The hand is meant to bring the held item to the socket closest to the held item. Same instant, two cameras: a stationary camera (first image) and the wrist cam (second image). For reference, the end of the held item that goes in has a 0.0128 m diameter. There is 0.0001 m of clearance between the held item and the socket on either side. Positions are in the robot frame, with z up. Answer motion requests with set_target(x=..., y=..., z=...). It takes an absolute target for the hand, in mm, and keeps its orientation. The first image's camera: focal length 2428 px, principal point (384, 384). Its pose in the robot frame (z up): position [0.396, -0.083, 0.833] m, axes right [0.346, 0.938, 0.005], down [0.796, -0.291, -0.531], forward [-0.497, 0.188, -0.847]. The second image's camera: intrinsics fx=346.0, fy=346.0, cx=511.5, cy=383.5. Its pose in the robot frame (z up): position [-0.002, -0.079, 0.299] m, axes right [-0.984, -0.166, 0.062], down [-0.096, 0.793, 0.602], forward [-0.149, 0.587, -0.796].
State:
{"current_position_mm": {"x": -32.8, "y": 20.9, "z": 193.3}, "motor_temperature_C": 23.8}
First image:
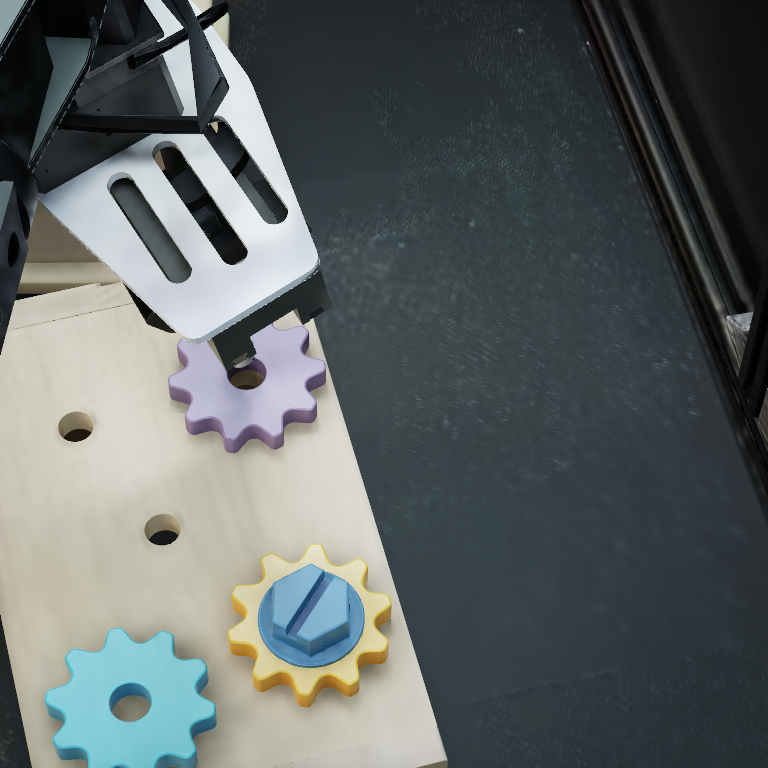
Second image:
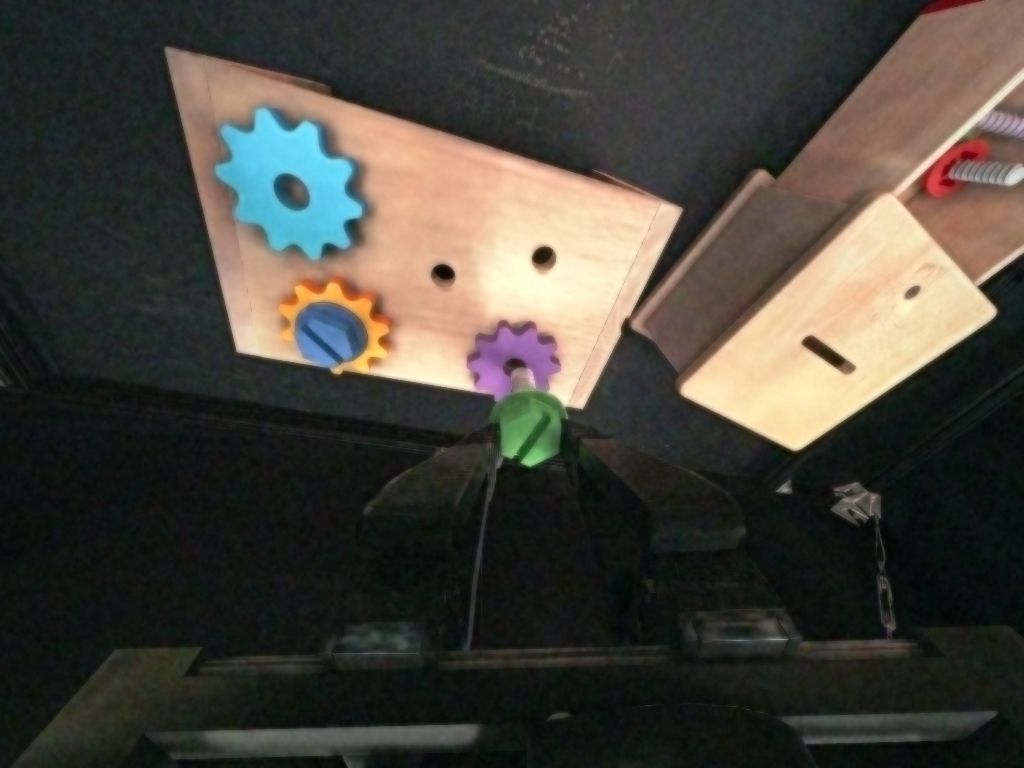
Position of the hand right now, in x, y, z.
{"x": -32.8, "y": 20.9, "z": 193.3}
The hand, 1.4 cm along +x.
set_target(x=-18.8, y=20.9, z=193.3)
